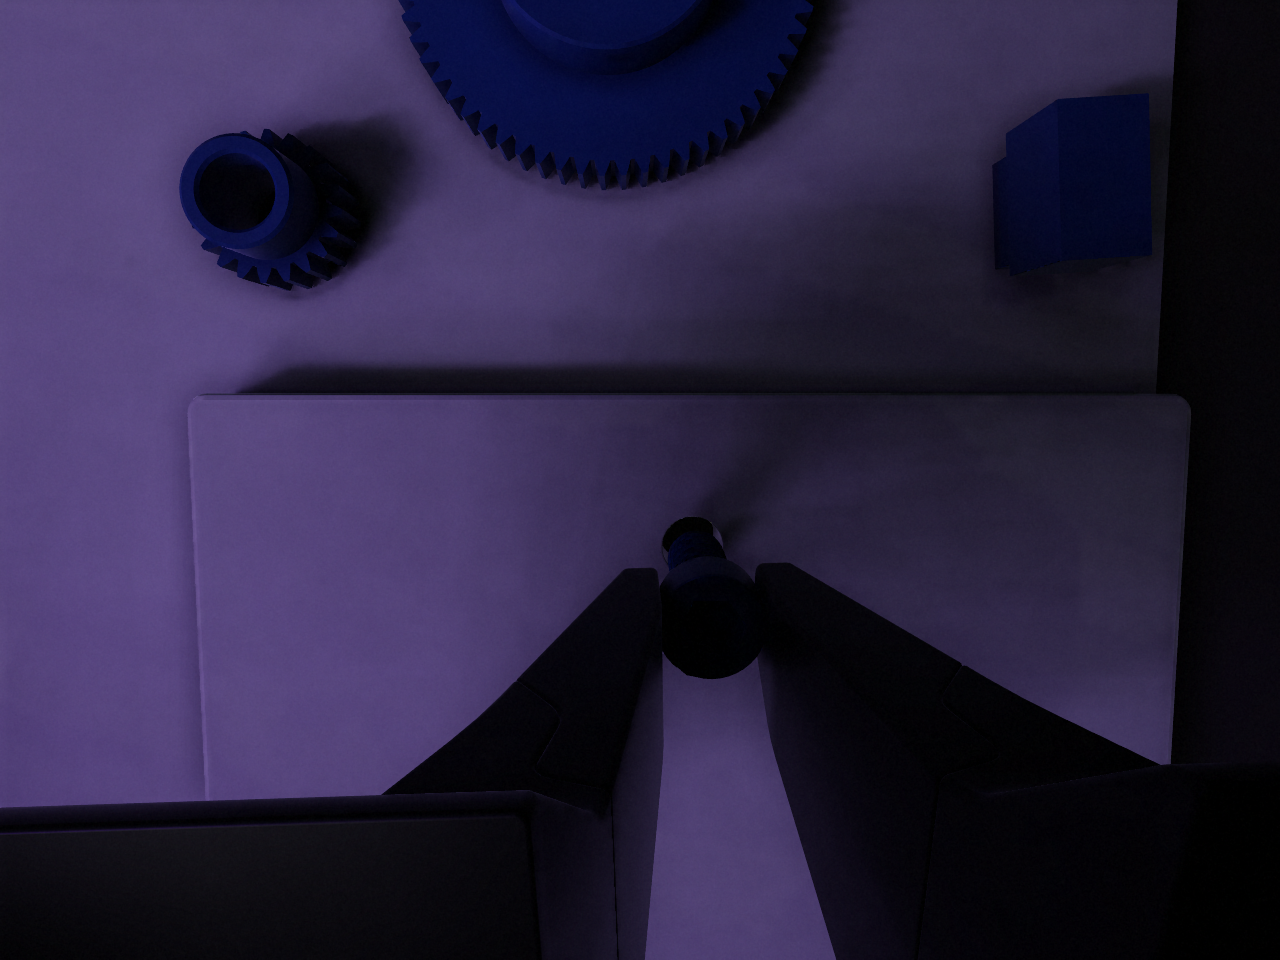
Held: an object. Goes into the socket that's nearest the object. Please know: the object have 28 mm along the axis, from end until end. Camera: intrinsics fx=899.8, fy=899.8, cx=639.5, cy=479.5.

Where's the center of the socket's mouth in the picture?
(692, 546)
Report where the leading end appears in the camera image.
(695, 556)
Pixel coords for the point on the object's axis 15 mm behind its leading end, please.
(703, 588)
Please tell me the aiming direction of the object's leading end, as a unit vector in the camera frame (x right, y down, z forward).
[-0.01, -0.19, 0.98]
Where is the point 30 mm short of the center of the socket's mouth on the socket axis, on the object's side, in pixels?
(711, 590)
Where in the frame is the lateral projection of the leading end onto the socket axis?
(695, 552)
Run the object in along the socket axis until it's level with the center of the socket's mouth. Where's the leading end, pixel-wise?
(692, 550)
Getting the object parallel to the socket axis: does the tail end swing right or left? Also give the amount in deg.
0 deg
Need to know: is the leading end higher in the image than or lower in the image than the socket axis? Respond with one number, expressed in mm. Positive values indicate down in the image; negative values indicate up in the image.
0.6
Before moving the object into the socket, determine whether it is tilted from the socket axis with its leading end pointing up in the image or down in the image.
up
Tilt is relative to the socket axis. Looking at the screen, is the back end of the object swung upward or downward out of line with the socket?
downward
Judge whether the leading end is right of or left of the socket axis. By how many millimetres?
0.0 mm
